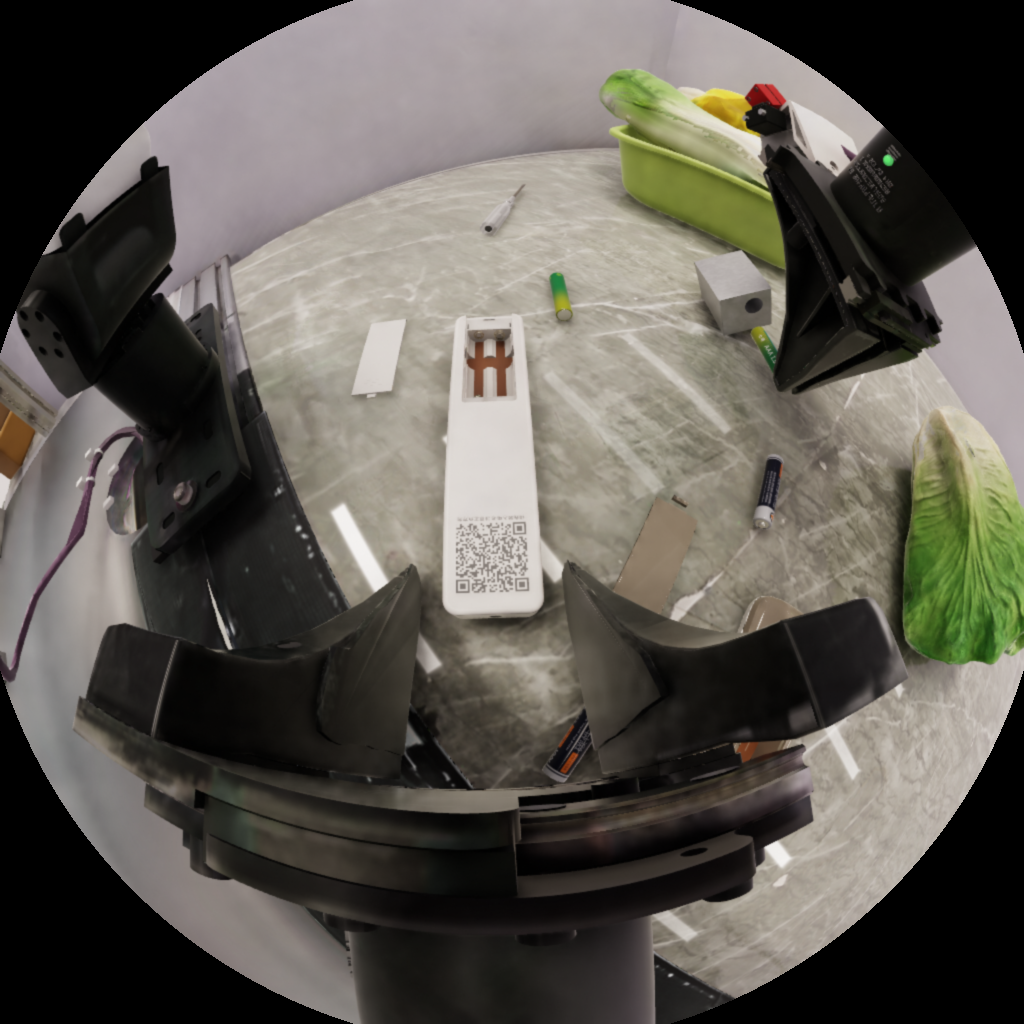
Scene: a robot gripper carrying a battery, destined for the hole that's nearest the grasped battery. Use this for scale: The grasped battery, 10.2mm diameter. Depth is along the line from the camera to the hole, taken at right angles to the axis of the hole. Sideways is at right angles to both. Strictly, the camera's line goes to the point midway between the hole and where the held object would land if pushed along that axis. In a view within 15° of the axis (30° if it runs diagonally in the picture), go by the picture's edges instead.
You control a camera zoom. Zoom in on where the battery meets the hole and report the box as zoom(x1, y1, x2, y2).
zoom(680, 270, 790, 380)
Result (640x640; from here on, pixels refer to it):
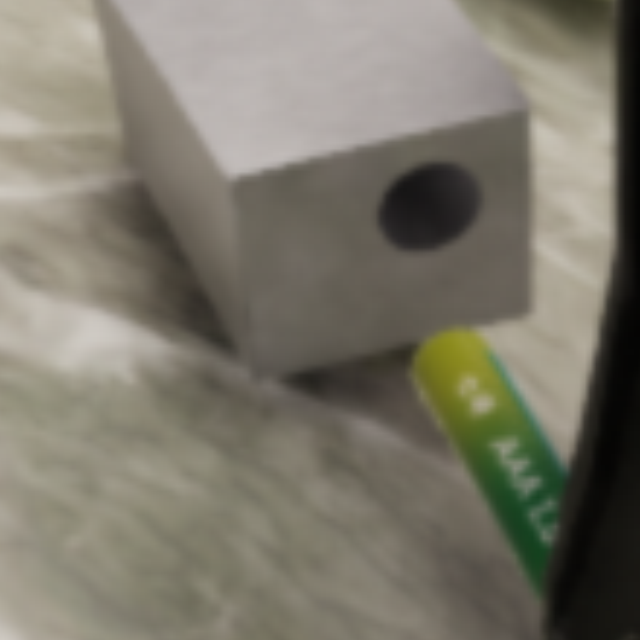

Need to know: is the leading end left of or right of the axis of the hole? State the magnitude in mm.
left, 7.7 mm

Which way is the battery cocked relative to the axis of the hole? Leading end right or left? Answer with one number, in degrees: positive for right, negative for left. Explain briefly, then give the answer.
Leading end at (449, 359)
20 mm back along its center line: (527, 489)
If it were straight, that would be at (522, 492)
The difference has a component of 5.0 px right
At about 8.7 px/mm, that's 5.0 / 8.7 = 0.6 mm
Its back end leans asin(0.6 / 20) = 2° that way, so its leading end points left
Answer: -2
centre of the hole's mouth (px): (429, 207)
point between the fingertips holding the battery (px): (583, 566)
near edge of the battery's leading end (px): (433, 333)
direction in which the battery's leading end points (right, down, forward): [-0.05, -0.92, 0.38]
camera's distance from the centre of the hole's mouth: 27.0 cm

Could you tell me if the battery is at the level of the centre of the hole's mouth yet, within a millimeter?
no
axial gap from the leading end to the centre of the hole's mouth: 18.5 mm
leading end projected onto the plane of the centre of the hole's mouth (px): (383, 249)
